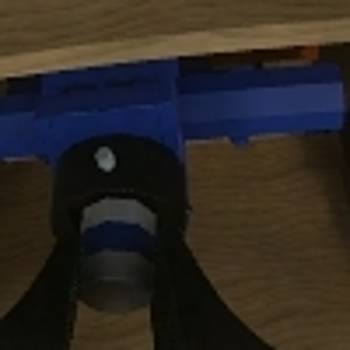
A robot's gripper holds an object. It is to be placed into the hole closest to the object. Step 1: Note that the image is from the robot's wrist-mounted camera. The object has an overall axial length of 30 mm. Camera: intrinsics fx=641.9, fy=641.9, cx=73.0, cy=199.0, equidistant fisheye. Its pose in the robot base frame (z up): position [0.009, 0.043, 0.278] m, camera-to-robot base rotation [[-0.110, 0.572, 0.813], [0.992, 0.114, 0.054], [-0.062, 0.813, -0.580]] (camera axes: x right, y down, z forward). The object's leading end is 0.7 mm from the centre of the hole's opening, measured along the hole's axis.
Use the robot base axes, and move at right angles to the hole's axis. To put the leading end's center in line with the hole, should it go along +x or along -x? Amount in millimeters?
+x, 10.3 mm

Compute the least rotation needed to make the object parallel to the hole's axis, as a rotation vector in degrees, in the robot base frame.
[0, 0, 0]

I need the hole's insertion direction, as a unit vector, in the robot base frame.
[0.00, 0.00, -1.00]

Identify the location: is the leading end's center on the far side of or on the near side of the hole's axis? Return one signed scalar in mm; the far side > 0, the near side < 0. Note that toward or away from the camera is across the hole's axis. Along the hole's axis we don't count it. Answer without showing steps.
-10.5

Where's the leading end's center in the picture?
(118, 214)

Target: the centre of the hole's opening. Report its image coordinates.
(118, 231)

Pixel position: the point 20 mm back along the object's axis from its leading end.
(116, 270)

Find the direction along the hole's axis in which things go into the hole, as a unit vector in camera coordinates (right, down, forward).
[0.06, -0.81, 0.58]

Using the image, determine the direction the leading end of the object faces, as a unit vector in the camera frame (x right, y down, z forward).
[0.06, -0.81, 0.59]

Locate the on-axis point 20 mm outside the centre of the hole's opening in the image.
(116, 285)

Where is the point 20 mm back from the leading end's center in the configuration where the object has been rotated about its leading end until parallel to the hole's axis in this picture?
(116, 270)

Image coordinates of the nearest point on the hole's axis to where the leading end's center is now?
(118, 232)

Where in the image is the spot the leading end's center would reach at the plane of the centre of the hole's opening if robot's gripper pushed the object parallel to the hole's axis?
(118, 212)
